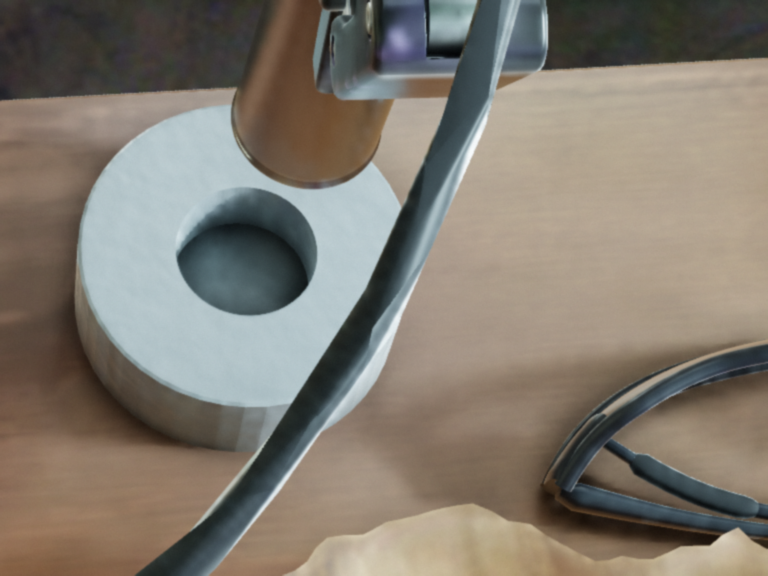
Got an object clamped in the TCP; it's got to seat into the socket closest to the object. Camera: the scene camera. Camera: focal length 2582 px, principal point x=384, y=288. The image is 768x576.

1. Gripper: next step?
Tilt the object's upper end 3 degrees to the left, pivoting on its leading end. Move the object 7.0 mm to the left and 3.8 mm toward the viewer. Then slide it straight in.
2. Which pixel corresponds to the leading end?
x=305, y=122
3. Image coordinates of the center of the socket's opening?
x=246, y=250
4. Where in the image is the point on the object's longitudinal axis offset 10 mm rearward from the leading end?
x=313, y=99
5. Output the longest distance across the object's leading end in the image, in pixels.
153 px
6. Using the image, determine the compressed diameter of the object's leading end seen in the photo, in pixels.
131 px
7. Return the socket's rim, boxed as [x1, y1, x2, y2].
[175, 187, 317, 315]
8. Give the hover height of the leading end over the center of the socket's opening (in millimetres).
59.9 mm
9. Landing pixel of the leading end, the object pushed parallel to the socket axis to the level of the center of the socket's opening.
x=278, y=242
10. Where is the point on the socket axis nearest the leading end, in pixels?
x=270, y=130
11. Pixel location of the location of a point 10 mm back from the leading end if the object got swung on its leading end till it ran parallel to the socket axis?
x=311, y=99
